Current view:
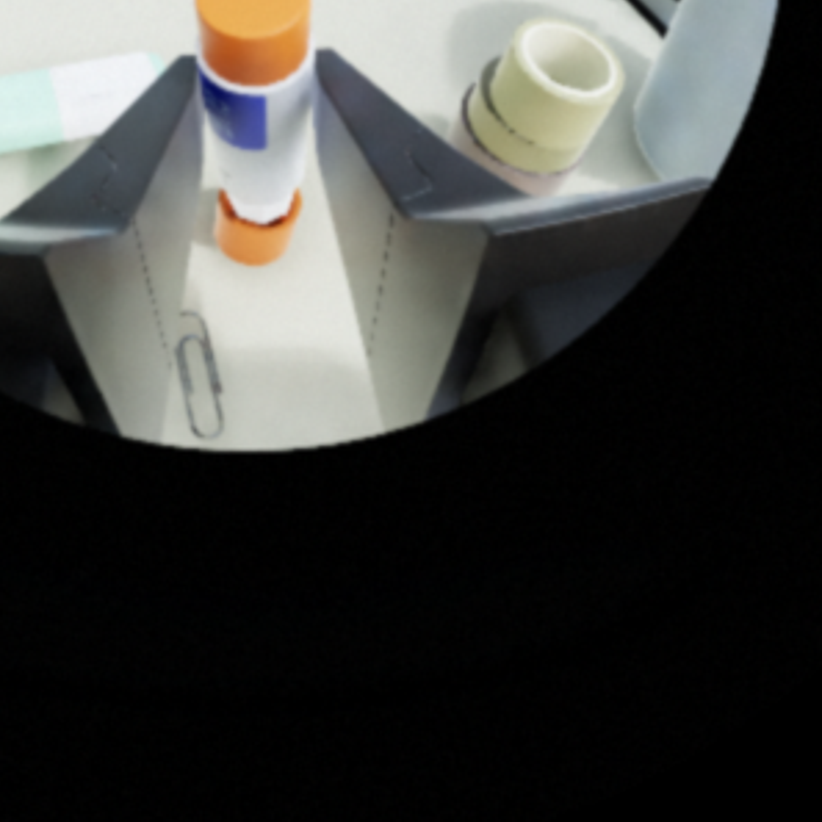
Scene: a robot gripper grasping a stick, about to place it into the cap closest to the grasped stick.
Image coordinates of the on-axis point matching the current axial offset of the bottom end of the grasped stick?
[261, 193]
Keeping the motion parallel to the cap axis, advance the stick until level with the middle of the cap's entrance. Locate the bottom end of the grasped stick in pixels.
[260, 199]
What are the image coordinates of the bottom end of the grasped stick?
[261, 193]
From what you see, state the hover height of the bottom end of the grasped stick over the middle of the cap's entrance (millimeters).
3 mm
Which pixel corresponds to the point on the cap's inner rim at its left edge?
[225, 191]
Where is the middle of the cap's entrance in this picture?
[260, 198]
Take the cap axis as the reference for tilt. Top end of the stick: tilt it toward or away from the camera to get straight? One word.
away
